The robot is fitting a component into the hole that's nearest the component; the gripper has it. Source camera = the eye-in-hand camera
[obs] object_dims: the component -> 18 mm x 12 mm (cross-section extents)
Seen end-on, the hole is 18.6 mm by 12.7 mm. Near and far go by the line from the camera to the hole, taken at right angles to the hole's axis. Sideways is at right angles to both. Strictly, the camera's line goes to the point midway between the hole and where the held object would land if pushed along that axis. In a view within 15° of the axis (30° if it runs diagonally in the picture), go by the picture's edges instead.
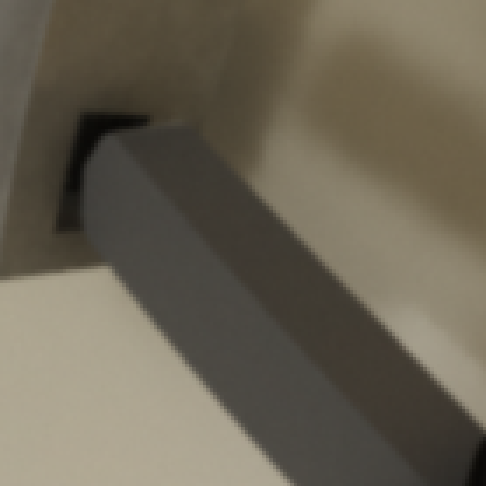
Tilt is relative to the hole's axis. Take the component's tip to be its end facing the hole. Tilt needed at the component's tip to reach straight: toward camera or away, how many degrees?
Away, 9°
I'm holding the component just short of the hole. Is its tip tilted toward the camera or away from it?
Toward the camera.
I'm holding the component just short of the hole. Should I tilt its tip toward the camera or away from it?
Away from the camera.
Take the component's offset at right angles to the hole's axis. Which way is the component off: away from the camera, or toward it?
toward
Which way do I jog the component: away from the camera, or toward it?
away
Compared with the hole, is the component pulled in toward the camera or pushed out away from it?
Pulled in
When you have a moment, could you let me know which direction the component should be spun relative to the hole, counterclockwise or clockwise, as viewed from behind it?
Clockwise
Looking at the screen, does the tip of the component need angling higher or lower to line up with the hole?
Lower
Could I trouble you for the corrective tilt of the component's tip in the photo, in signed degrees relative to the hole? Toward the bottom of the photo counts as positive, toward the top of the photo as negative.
+11°
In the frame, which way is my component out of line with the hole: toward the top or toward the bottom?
top
